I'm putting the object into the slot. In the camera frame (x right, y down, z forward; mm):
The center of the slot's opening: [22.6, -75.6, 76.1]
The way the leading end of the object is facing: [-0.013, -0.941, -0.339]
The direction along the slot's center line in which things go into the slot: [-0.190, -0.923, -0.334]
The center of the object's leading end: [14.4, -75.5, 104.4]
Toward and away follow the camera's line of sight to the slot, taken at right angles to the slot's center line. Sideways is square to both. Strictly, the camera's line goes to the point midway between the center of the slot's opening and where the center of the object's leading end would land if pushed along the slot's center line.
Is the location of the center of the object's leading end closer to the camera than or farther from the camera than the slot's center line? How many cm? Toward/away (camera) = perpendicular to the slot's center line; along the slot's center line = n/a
farther, 2.4 cm
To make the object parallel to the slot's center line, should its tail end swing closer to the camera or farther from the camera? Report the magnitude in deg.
farther, 2°
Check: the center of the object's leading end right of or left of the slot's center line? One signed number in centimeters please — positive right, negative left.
-1.6
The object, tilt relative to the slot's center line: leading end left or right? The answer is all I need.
right
